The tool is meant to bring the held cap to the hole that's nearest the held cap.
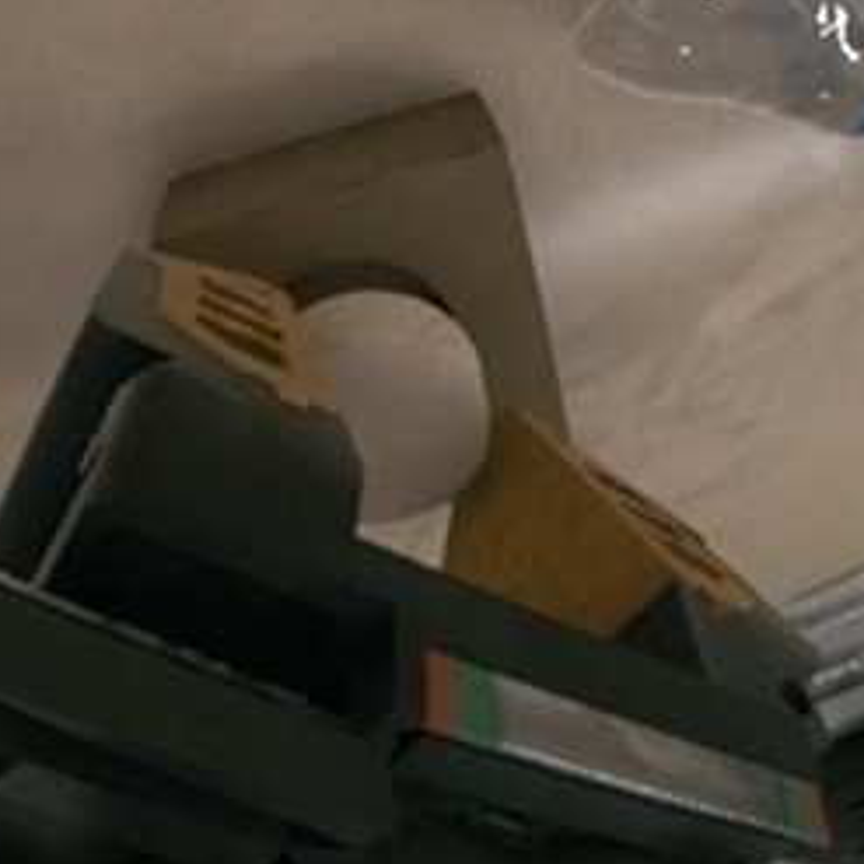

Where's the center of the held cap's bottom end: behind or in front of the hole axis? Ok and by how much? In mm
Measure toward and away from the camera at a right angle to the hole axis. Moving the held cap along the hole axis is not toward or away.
4.4 mm in front
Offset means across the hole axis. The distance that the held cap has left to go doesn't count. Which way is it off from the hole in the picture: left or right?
Right
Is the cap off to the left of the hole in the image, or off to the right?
It's off to the right.
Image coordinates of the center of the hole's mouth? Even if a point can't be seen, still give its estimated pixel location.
(356, 350)
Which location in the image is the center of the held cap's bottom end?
(369, 389)
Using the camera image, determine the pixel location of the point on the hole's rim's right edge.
(458, 340)
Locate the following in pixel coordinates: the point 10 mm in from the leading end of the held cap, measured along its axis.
(372, 426)
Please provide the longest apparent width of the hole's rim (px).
204
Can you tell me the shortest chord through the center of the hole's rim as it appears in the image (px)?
173
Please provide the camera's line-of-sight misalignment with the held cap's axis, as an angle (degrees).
34
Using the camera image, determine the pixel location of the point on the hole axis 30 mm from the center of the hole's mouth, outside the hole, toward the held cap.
(365, 452)
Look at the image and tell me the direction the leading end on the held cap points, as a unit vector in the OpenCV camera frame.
[-0.01, -0.59, 0.81]
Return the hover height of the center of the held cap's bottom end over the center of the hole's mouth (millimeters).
19.6
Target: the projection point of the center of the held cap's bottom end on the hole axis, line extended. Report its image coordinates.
(361, 413)
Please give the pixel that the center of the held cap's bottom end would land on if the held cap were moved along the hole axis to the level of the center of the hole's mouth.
(363, 327)
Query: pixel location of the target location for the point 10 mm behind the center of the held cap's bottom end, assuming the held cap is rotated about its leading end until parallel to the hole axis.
(373, 426)
